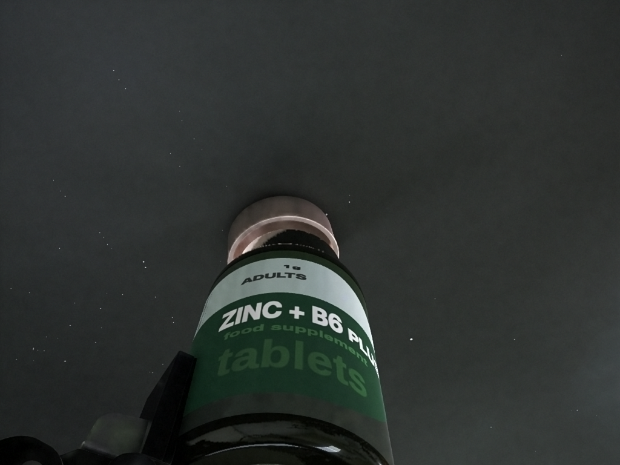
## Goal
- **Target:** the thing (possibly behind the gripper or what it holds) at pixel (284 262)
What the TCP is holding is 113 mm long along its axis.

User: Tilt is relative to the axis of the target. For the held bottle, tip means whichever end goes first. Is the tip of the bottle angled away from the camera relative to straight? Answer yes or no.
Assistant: yes
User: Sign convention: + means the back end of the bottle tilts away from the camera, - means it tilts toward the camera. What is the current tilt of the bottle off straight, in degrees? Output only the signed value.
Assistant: -10
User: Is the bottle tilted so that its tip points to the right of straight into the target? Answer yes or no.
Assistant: yes
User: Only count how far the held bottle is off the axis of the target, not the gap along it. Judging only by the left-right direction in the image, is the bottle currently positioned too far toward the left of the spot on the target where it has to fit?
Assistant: No
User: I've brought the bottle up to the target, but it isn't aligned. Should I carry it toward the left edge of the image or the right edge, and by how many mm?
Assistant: The left edge, 1.5 mm
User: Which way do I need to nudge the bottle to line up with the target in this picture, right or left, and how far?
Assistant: Left, 1.5 mm
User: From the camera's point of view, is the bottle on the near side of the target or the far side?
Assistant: The near side.
